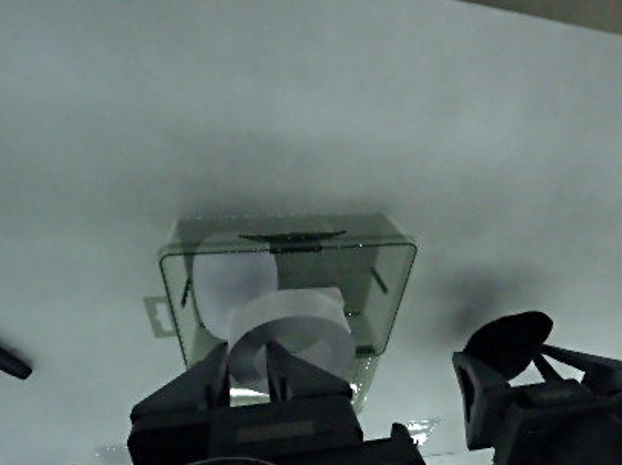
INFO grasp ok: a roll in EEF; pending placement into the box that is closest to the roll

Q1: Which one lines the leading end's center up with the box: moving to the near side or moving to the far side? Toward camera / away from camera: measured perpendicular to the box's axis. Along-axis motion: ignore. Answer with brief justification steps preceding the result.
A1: Leading end at [288, 331], box at [292, 315]
Gap along the axis ≈ 37.6 mm
Pushed straight in, it lands at [281, 289]
Its miss has a component of 27.6 px to the near side
Scale that way ≈ 1.06 px/mm
Offset = 27.6 / 1.06 = 26.0 mm
So: far side
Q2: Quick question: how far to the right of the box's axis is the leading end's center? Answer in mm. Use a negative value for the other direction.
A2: -4.4
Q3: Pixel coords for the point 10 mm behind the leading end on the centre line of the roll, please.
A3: [290, 344]
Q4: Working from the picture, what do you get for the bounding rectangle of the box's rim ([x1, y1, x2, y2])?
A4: [159, 244, 417, 374]
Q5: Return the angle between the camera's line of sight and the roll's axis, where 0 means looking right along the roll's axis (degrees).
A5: 45°
